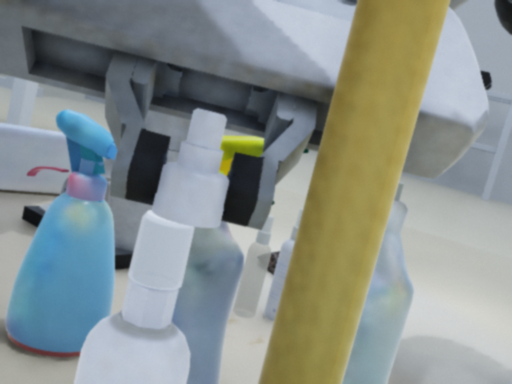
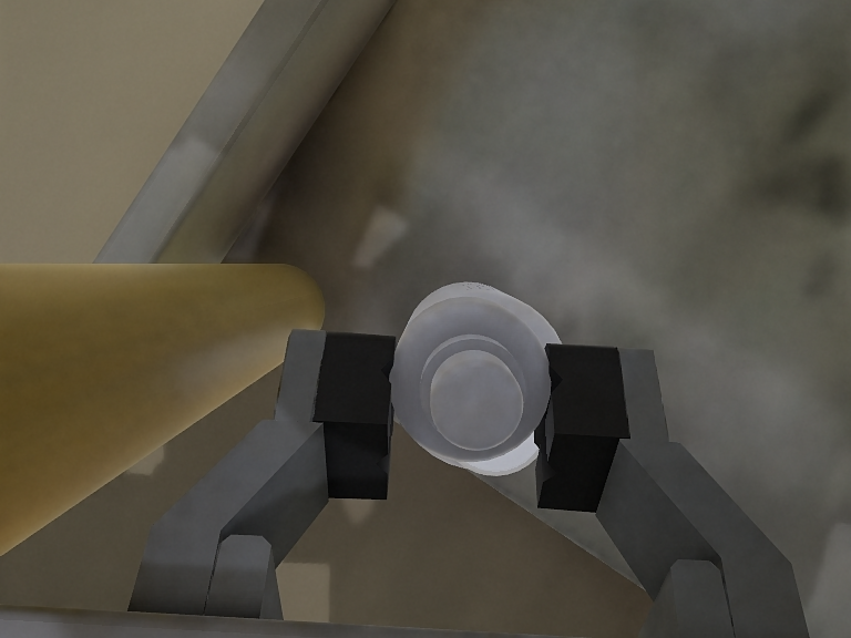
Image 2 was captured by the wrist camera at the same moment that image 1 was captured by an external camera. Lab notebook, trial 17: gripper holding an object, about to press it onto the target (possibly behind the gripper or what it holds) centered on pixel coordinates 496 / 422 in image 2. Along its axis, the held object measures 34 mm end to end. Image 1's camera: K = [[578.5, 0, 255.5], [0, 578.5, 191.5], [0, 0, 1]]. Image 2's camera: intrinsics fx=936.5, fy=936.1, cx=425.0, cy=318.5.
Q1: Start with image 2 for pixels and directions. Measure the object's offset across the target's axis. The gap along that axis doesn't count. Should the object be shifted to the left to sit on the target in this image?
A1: No
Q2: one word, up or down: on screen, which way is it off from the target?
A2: up
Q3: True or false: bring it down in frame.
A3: True
